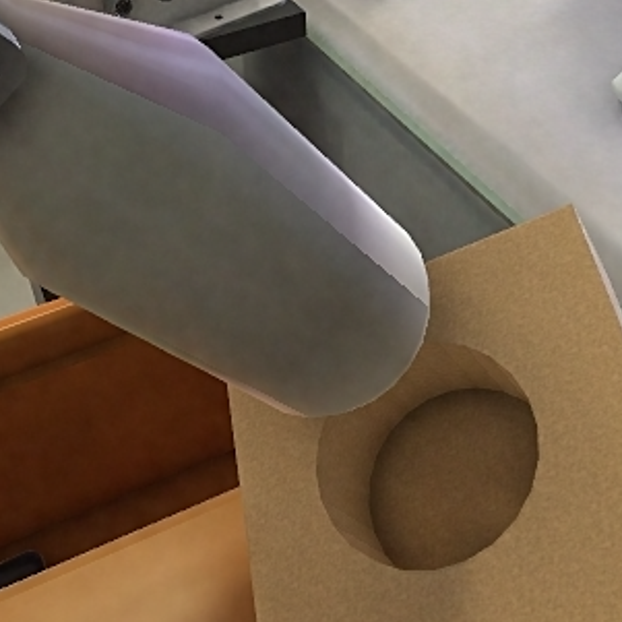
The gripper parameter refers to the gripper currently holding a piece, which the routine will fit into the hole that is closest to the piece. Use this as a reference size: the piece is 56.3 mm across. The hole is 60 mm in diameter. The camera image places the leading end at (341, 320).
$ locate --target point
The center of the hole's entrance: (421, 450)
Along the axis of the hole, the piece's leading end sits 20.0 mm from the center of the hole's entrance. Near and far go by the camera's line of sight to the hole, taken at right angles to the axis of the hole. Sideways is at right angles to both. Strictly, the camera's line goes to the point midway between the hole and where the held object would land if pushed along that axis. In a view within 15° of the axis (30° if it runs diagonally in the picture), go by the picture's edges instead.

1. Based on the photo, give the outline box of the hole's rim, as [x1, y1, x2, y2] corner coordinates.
[315, 341, 538, 570]
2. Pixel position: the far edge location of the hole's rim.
(348, 382)
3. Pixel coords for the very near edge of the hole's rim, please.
(507, 530)
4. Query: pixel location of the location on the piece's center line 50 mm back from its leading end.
(232, 243)
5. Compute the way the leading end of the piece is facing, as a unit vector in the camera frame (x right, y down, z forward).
[0.55, 0.39, 0.74]
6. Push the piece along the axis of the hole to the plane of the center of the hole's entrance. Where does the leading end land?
(371, 349)
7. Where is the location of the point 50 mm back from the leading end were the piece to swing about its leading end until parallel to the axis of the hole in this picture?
(247, 230)
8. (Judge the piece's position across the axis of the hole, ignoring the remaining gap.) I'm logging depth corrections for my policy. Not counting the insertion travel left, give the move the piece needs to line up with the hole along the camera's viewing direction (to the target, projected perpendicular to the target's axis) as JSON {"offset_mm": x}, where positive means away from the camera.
{"offset_mm": -32}
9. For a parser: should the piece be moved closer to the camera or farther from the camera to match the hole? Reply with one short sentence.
It should be moved closer to the camera.
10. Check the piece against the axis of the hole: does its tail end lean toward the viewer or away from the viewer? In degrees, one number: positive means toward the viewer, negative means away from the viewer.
-1
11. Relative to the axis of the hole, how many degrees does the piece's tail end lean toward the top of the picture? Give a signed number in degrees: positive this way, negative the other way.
-5
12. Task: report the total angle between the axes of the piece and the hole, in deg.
5°
